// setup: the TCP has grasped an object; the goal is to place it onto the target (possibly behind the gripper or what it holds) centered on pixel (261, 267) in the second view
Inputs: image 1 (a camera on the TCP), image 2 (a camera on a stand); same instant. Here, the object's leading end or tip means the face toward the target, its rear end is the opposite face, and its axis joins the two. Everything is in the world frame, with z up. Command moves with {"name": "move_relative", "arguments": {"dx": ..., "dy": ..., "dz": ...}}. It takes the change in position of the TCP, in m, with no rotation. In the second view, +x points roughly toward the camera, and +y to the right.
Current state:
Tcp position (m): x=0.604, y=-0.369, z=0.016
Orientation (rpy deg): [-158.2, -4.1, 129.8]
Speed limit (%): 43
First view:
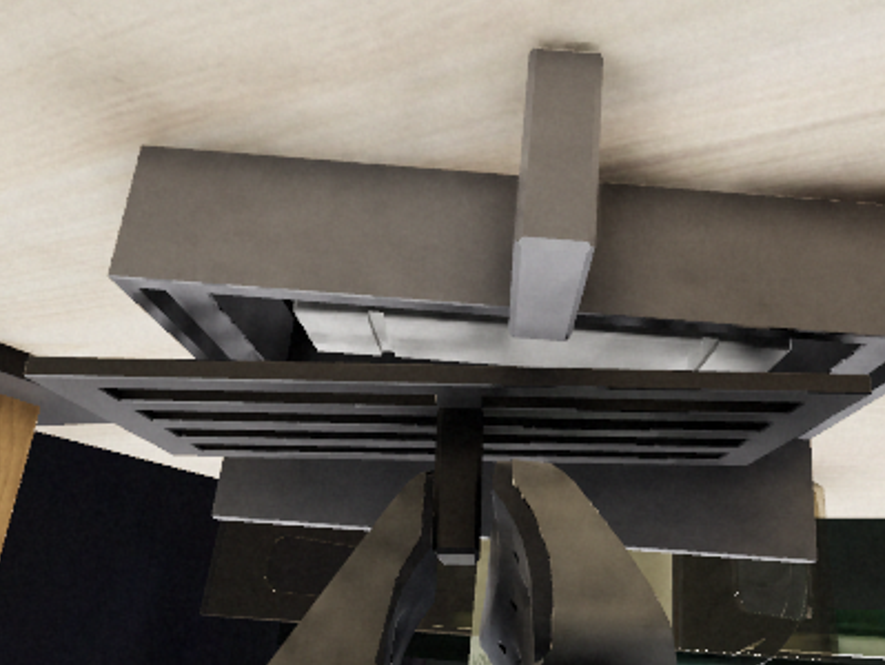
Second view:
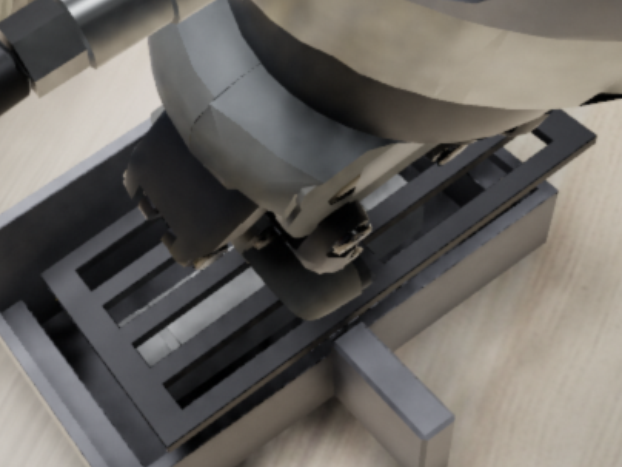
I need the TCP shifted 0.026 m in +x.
{"name": "move_relative", "arguments": {"dx": 0.026, "dy": 0.000, "dz": 0.000}}
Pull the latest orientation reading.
[-158.2, -4.1, 129.8]
